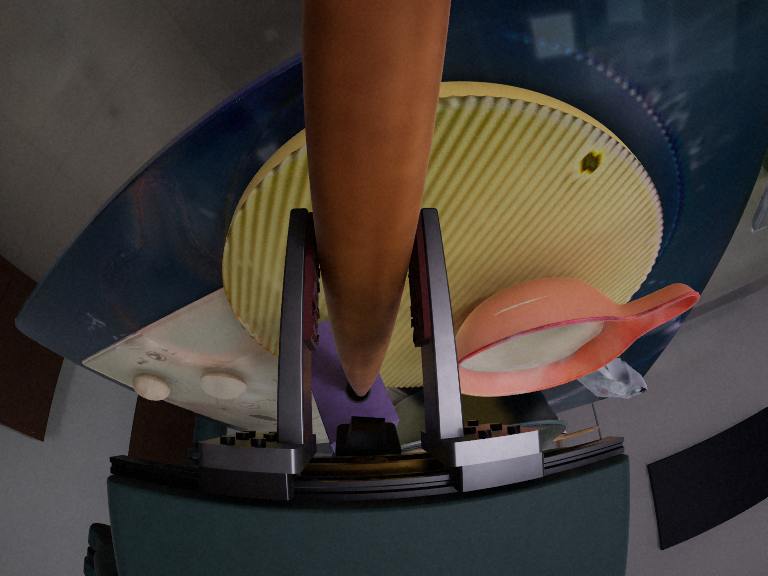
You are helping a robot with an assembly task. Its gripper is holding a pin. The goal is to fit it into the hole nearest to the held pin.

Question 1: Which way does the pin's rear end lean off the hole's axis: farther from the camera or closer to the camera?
closer

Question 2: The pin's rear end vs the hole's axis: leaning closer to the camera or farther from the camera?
closer

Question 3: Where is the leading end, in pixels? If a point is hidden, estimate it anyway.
(361, 391)

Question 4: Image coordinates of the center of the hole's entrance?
(357, 390)

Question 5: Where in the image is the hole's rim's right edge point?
(368, 390)

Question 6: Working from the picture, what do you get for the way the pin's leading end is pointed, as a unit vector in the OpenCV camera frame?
[-0.07, 0.51, 0.85]

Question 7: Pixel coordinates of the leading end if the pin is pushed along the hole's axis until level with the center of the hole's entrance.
(361, 391)

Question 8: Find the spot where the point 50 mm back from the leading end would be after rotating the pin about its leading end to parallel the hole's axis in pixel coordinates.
(360, 366)
